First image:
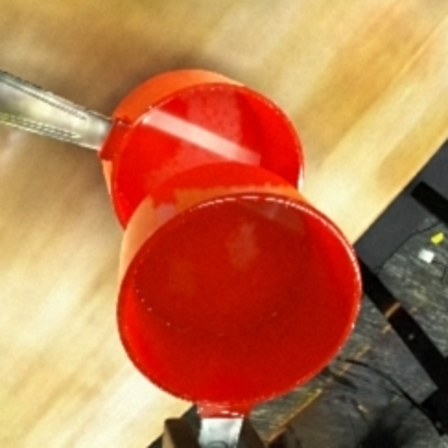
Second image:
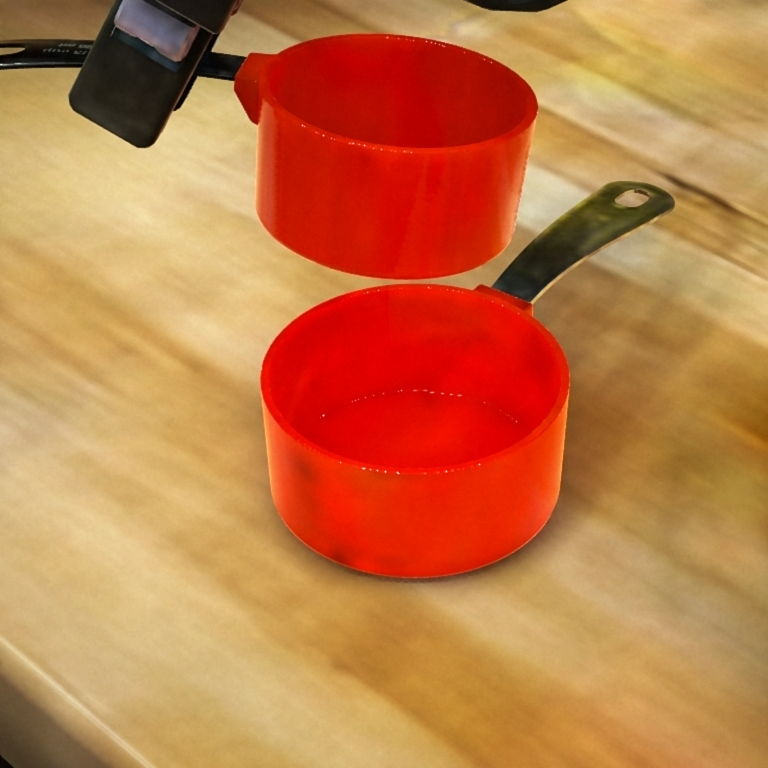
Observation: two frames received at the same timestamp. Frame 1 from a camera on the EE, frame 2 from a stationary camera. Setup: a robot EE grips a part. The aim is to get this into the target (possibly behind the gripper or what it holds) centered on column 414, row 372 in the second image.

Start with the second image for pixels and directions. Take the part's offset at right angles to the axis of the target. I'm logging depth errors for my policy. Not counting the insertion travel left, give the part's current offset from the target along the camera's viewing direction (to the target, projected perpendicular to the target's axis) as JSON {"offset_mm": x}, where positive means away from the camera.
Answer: {"offset_mm": 10}
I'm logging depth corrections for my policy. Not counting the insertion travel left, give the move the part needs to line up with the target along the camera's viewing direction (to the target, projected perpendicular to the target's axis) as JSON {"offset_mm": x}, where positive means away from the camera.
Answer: {"offset_mm": -10}
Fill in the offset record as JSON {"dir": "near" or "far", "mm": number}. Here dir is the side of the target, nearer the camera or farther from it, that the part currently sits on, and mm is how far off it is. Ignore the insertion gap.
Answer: {"dir": "far", "mm": 10}
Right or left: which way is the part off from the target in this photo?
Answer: It's off to the left.
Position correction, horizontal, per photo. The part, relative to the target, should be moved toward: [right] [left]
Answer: Right
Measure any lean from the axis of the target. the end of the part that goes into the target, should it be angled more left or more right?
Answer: right
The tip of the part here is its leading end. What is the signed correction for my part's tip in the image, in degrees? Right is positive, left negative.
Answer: 6.2°
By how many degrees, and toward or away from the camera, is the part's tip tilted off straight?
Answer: 6.6 degrees, toward the camera.
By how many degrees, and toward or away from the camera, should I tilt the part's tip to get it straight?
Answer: 6.6 degrees, away from the camera.
